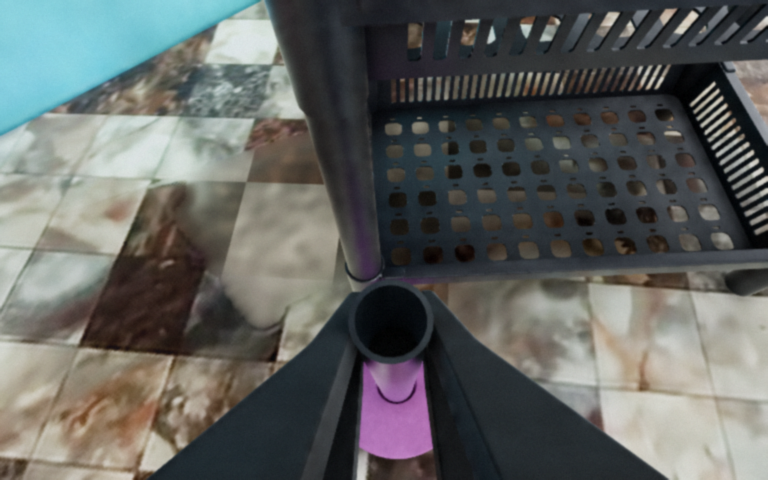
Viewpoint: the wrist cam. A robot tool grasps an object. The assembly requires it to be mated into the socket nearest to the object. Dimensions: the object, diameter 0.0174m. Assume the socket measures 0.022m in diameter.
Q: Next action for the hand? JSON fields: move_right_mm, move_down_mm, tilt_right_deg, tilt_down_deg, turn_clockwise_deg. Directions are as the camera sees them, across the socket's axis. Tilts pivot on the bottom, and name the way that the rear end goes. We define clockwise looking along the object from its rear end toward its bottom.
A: {"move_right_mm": -0.1, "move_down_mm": -1.6, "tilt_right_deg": 0, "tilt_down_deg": -2, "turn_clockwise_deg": 0}

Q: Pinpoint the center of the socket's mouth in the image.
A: (396, 381)

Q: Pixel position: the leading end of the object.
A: (396, 383)

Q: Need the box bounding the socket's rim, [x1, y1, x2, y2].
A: [375, 360, 417, 403]

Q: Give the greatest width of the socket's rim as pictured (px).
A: 44 px

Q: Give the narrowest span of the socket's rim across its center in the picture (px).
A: 41 px

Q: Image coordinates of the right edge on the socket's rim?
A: (417, 381)

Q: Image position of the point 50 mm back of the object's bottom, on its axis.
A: (395, 372)

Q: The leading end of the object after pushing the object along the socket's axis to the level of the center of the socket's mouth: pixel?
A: (396, 384)
